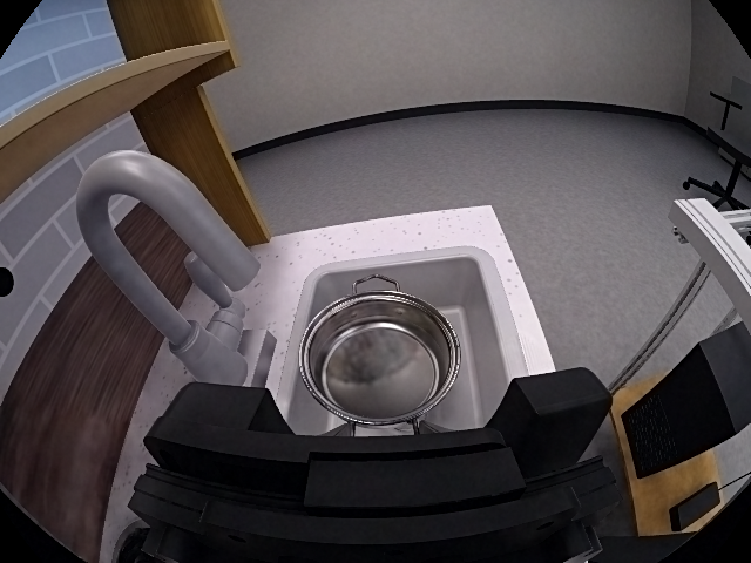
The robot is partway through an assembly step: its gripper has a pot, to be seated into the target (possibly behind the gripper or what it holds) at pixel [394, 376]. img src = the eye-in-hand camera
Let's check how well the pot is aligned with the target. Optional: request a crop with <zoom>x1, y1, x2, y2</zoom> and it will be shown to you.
<zoom>170, 133, 600, 563</zoom>
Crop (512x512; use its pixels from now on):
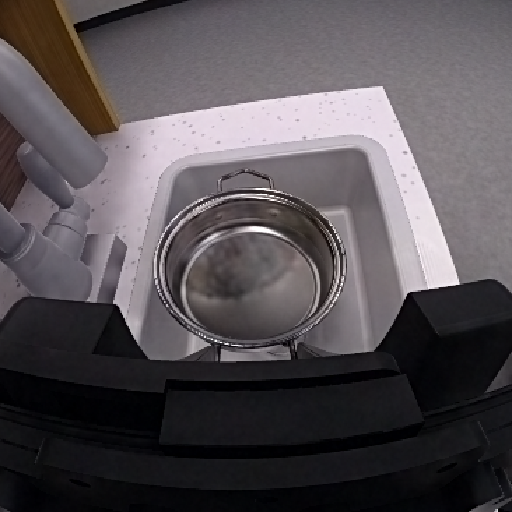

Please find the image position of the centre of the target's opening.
[267, 289]

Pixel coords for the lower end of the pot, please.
[250, 284]

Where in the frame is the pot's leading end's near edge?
[274, 347]

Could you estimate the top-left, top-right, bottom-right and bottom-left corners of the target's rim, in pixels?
[174, 167], [364, 142], [430, 479], [117, 476]

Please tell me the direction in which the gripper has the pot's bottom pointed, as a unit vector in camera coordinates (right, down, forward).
[0.03, 0.73, 0.68]

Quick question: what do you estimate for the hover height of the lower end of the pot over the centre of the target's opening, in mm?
8.5

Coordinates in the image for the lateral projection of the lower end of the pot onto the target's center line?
[265, 283]

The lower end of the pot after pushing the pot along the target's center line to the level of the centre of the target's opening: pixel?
[253, 291]

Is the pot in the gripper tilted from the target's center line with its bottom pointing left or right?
Left

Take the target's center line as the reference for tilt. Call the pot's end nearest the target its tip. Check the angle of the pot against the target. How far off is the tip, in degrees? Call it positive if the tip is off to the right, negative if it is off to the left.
-10.5°

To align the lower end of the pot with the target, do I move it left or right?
Right

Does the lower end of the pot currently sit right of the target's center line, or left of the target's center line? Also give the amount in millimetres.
8.4 mm left

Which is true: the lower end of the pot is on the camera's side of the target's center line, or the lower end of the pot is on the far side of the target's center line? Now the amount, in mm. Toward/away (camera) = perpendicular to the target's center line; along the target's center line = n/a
2.8 mm to the far side

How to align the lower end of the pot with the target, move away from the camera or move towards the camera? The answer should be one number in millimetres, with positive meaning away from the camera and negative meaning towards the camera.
-2.8
